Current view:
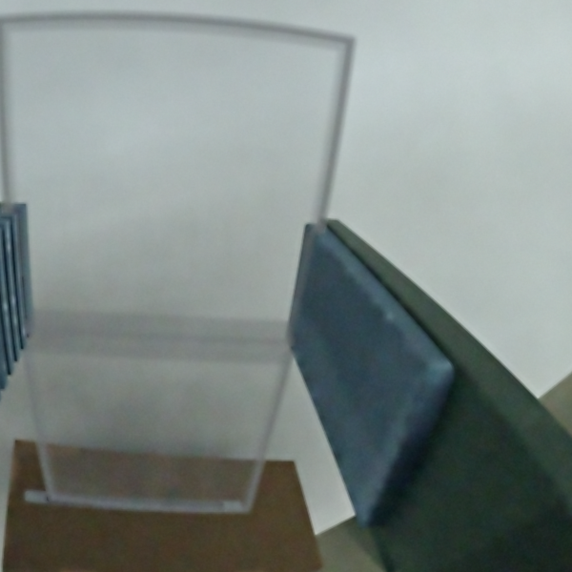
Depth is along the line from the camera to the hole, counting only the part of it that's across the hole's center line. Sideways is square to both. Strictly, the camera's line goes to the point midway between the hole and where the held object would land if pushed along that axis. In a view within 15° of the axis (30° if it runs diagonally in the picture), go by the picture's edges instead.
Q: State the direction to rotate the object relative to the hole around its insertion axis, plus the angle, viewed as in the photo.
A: counterclockwise, 8°
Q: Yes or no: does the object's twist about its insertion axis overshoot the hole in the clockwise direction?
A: Yes
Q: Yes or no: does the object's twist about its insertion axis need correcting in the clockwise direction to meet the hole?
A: No
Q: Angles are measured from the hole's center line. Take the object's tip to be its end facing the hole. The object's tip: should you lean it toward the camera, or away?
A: away
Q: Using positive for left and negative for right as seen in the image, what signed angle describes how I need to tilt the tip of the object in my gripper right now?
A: 14°
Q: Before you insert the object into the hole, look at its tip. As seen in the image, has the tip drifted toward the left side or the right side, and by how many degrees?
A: The right side, 14 degrees
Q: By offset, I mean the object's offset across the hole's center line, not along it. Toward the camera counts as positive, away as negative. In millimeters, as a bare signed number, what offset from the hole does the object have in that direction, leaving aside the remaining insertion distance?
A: 7.1
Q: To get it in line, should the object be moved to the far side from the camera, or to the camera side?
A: To the far side from the camera, 7.1 mm.
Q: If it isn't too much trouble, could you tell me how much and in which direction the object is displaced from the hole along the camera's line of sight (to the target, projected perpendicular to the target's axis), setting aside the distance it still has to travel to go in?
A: 7.1 mm toward the camera
